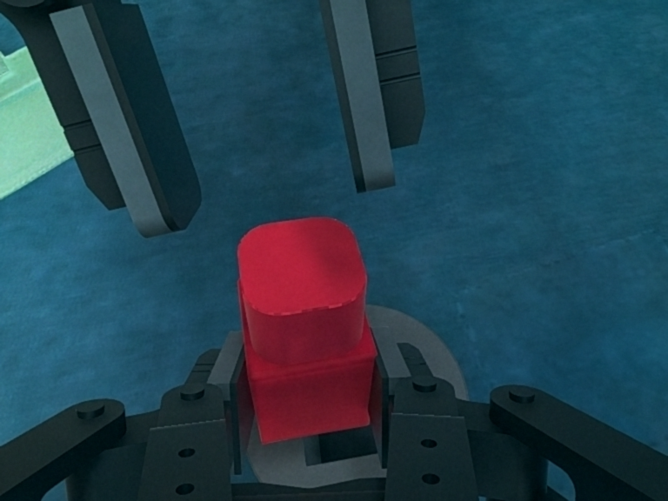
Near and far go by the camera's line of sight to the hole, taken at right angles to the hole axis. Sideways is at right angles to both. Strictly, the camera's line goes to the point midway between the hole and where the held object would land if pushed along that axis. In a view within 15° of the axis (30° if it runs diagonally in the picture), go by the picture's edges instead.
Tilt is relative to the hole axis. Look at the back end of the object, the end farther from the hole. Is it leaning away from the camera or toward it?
Away
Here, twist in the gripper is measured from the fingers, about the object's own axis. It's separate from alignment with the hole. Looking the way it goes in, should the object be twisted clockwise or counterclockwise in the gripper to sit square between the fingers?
It should be twisted clockwise in the gripper.
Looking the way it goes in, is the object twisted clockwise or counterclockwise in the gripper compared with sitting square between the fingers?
It's twisted counterclockwise in the gripper.
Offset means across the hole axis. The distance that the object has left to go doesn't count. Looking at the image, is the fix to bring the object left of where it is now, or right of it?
The fix is to bring it right.
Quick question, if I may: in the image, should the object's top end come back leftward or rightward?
It should come back 12° leftward.
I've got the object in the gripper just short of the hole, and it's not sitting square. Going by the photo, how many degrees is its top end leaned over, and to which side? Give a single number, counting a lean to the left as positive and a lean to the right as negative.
-12°
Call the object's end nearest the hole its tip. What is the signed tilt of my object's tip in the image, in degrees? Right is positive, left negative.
-12°
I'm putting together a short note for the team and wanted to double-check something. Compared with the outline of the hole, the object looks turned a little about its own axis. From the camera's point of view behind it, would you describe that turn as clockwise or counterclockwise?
Counterclockwise
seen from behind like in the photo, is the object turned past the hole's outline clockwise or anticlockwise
anticlockwise
